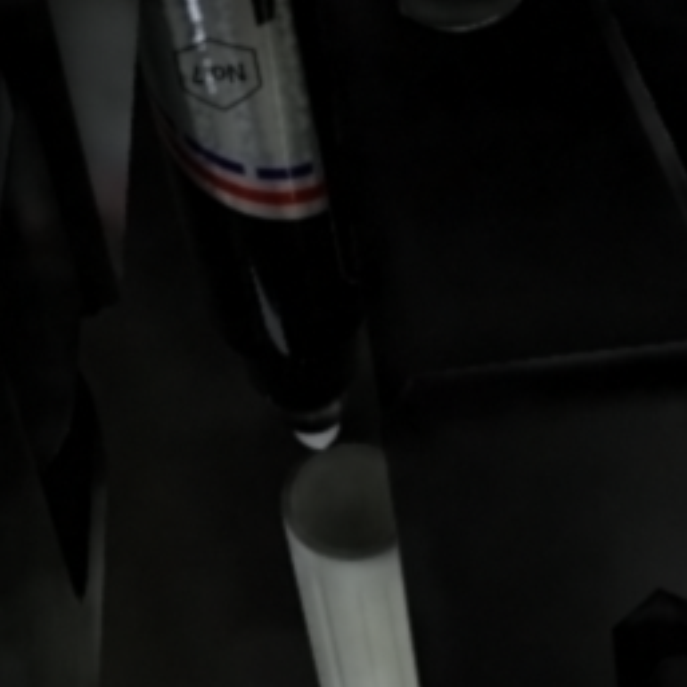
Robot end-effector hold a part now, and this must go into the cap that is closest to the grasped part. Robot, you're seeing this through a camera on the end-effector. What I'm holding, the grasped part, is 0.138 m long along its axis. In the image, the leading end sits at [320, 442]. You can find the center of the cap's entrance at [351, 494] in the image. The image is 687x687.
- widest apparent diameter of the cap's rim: 121 px
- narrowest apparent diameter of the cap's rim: 105 px

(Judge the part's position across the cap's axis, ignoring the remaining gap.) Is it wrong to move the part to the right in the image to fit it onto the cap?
No
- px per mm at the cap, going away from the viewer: 9.1

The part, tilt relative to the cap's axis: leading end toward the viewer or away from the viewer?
away

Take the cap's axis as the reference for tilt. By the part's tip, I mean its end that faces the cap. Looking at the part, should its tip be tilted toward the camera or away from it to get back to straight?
toward
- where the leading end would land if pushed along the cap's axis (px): [331, 499]

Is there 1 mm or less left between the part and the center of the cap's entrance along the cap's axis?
no
